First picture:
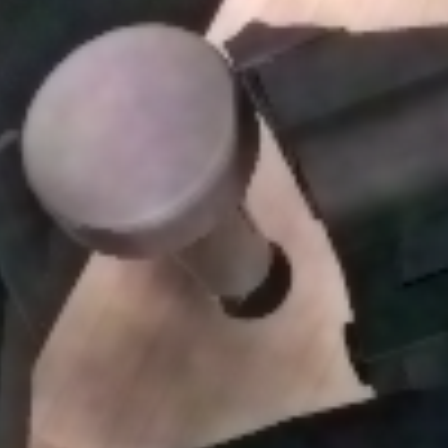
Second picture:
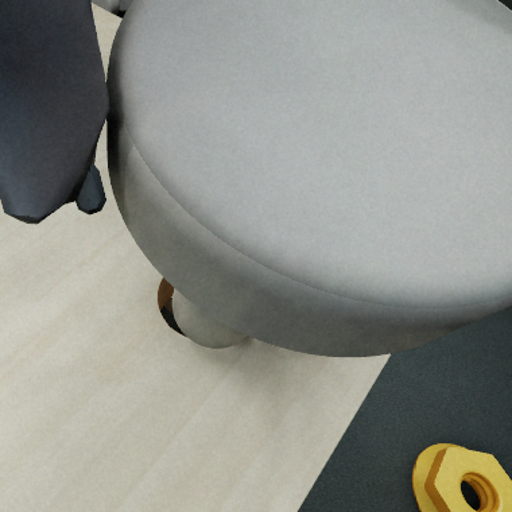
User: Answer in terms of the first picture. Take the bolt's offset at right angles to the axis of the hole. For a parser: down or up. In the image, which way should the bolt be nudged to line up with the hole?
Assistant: down
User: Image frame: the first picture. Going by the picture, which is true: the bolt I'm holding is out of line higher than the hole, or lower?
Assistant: higher
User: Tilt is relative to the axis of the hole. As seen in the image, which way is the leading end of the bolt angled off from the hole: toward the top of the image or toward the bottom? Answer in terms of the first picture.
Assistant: bottom
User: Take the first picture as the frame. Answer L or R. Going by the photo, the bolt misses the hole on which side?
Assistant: L
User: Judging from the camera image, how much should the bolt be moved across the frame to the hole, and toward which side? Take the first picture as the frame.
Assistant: 2.3 mm toward the right
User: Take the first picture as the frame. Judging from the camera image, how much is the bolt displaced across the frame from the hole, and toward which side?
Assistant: 2.3 mm toward the left
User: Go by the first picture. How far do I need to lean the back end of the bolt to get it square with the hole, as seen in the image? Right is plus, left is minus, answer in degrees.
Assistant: 6°
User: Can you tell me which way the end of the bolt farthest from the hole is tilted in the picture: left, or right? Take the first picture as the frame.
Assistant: Left
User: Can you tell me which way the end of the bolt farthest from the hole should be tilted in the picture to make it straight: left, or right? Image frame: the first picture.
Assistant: Right
